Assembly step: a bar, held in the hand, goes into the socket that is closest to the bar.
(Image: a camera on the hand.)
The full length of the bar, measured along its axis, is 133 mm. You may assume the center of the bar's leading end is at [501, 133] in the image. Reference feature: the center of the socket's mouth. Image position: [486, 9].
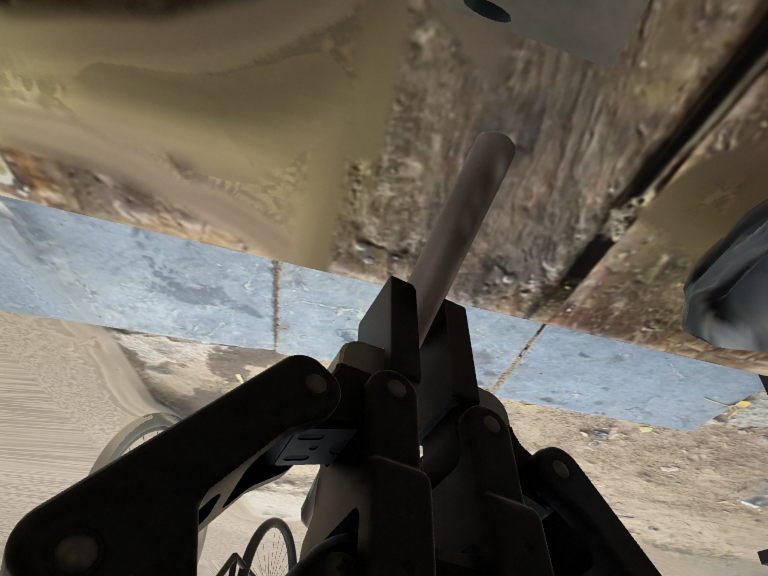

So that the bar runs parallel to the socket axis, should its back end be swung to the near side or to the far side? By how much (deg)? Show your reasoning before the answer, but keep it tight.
Leading end at [501, 133]
50 mm back along its center line: [426, 292]
If it were straight, that would be at [429, 290]
The difference has a component of 4.8 px to the near side
At about 0.76 px/mm, that's 4.8 / 0.76 = 6.3 mm
Its back end leans asin(6.3 / 50) = 7° that way, so its leading end points to the far side
Answer: Far side, 7°
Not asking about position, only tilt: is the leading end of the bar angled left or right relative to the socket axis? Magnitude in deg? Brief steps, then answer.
Leading end at [501, 133]
50 mm back along its center line: [426, 292]
If it were straight, that would be at [429, 290]
The difference has a component of 3.8 px left
At about 3.32 px/mm, that's 3.8 / 3.32 = 1.1 mm
Its back end leans asin(1.1 / 50) = 1° that way, so its leading end points right
Answer: Right, 1°
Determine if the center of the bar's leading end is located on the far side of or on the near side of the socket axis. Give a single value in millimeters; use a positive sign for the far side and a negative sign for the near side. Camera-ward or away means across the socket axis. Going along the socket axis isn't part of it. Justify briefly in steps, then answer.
Leading end at [501, 133], socket at [486, 9]
Gap along the axis ≈ 25.5 mm
Pushed straight in, it lands at [543, 43]
Its miss has a component of 9.2 px to the far side
Scale that way ≈ 1.1 px/mm
Offset = 9.2 / 1.1 = 8.4 mm
Answer: +8.4
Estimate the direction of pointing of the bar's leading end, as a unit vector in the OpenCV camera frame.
[0.42, -0.90, -0.13]
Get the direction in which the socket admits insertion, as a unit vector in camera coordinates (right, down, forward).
[0.39, -0.89, -0.25]
